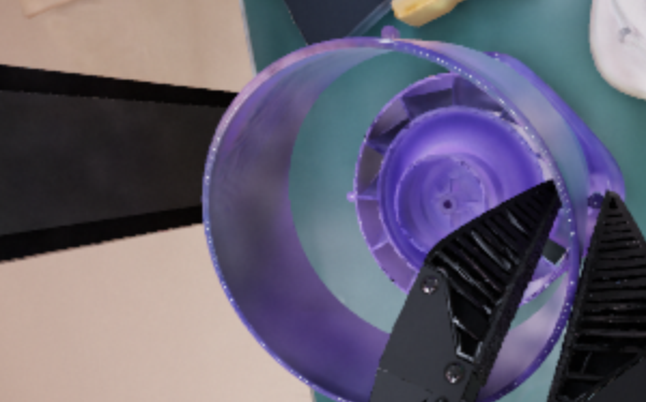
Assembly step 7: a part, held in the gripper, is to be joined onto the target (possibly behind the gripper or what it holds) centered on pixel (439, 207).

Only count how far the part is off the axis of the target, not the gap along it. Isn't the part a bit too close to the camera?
Yes
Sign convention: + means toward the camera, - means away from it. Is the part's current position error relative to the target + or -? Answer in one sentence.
The error is +.
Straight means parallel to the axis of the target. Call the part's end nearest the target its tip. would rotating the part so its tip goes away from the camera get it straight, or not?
no
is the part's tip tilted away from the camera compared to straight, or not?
yes
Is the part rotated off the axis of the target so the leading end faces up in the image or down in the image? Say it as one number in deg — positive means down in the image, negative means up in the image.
-8.3
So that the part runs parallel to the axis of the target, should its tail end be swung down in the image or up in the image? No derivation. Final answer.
up
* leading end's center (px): (423, 213)
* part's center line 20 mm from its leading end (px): (406, 227)
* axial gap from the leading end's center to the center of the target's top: 29 mm
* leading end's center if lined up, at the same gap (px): (408, 218)
